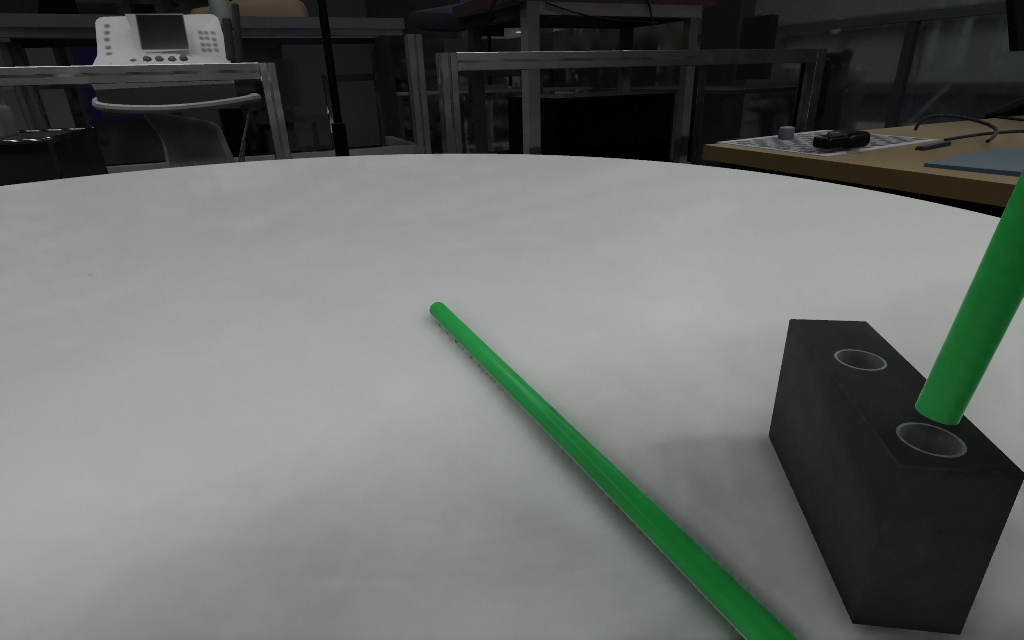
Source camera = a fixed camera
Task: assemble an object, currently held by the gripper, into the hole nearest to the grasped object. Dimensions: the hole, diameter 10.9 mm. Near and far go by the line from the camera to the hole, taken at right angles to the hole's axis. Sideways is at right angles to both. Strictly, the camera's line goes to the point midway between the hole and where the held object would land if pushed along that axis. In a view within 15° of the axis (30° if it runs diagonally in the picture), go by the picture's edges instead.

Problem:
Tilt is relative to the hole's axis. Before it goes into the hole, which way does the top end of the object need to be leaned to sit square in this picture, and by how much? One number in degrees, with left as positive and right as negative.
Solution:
6.4°
